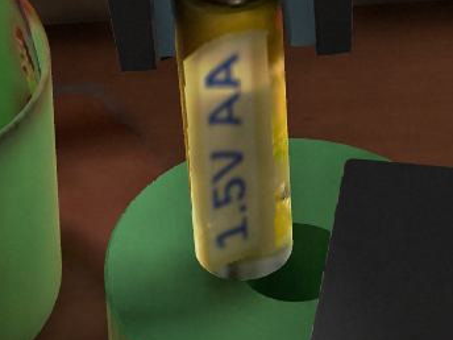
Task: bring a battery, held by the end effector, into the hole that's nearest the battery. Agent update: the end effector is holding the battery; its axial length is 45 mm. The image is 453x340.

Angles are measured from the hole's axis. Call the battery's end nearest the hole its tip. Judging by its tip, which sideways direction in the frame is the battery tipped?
Right

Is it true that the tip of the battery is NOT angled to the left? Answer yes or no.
yes

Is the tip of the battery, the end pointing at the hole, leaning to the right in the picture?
Yes

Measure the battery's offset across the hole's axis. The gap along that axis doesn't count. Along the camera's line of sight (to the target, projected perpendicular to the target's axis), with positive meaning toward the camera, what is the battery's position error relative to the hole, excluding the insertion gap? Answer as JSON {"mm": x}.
{"mm": 2}

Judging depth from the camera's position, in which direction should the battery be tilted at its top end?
Toward the camera's position

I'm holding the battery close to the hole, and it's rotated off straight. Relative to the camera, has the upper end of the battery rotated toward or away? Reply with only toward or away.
away

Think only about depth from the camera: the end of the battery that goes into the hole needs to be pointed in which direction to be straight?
Away from the camera

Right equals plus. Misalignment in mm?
-7 mm

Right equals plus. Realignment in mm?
7 mm
